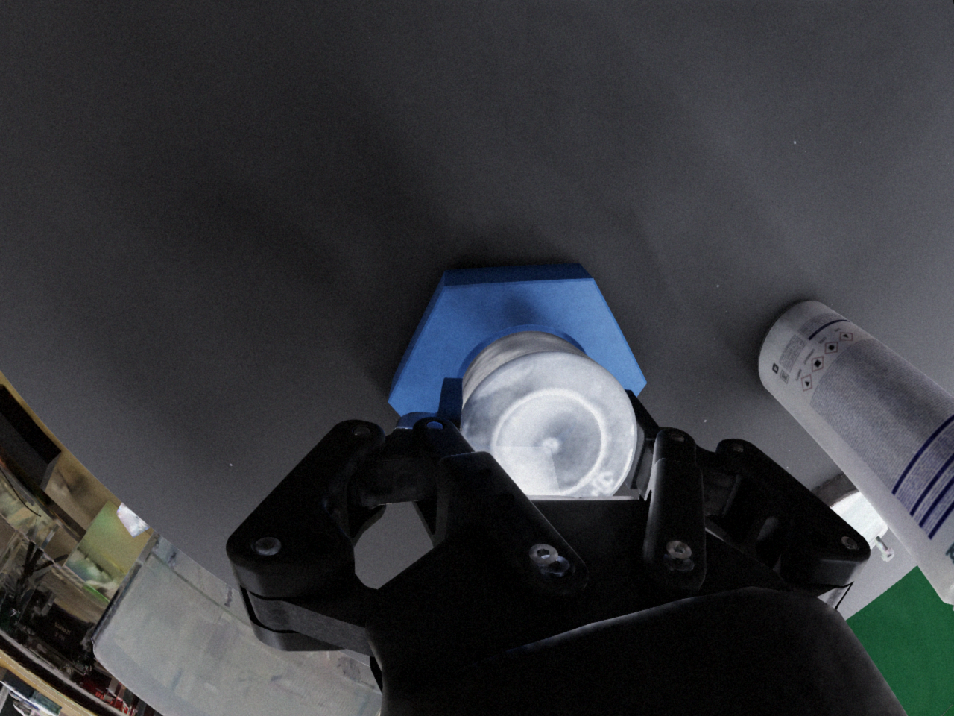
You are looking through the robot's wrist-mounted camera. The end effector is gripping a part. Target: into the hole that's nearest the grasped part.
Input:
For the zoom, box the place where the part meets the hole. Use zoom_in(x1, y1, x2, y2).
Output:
zoom_in(290, 230, 660, 600)
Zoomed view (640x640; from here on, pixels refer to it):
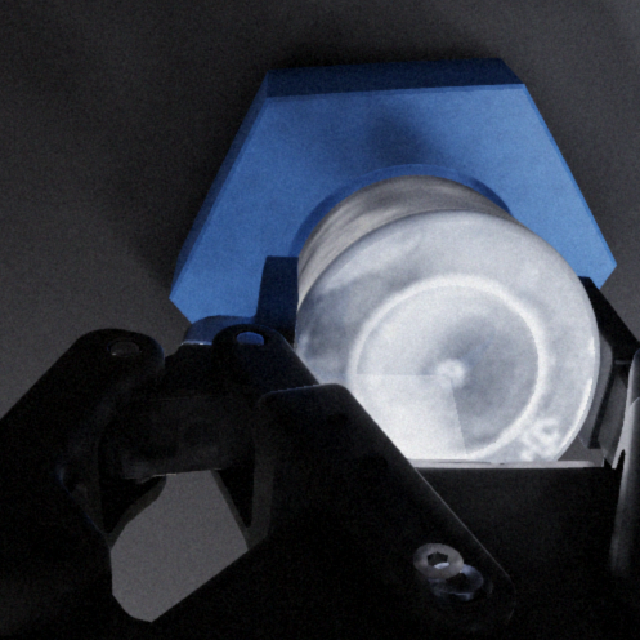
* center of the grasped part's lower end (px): [406, 306]
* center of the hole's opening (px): [400, 284]
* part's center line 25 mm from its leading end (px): [421, 339]
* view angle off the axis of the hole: 33.3°
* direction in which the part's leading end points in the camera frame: [-0.02, -0.17, 0.98]
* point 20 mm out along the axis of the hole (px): [411, 330]
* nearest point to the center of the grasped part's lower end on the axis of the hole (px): [405, 306]
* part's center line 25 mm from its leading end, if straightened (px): [422, 371]
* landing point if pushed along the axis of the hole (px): [401, 283]
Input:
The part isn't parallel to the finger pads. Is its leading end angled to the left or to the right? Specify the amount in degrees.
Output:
right, 0.5°
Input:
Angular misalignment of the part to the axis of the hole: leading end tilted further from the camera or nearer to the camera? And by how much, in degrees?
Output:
further, 17.5°
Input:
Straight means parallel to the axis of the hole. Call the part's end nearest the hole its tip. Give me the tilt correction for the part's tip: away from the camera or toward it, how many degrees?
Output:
Toward the camera, 17.5°
